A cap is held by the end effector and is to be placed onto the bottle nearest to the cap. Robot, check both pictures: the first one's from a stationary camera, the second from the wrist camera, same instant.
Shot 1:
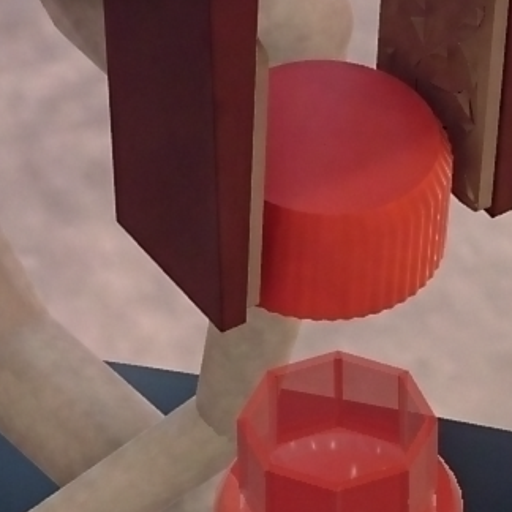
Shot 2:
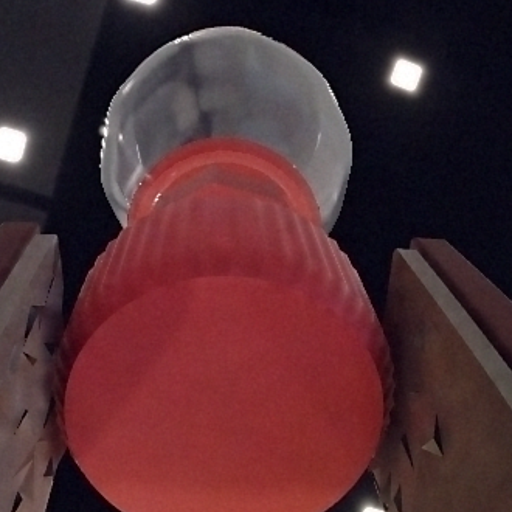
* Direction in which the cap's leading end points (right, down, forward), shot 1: [-0.08, 0.68, 0.73]
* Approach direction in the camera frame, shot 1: [-0.03, 0.70, 0.72]
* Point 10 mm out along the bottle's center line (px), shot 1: (336, 362)

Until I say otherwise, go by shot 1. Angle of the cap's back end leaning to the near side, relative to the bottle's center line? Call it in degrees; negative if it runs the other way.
+1

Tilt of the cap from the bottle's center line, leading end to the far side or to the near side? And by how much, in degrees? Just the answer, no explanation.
1° to the far side

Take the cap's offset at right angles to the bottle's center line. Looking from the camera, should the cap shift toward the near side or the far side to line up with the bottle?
Near side
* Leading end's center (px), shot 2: (222, 336)
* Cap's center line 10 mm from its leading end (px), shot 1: (324, 172)
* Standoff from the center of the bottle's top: 29.2 mm
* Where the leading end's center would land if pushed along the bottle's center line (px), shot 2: (224, 248)
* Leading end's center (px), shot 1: (321, 233)
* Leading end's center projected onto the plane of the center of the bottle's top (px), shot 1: (323, 405)

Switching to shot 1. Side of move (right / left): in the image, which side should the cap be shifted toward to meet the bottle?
Right

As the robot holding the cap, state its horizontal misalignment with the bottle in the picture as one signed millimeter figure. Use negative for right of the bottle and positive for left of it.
+1.7 mm
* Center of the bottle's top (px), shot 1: (337, 419)
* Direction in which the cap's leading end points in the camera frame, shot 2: [0.07, -0.44, 0.90]
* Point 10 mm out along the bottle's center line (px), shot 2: (222, 295)
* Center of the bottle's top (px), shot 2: (223, 268)

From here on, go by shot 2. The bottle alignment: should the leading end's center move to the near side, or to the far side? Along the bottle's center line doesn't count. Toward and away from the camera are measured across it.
Far side
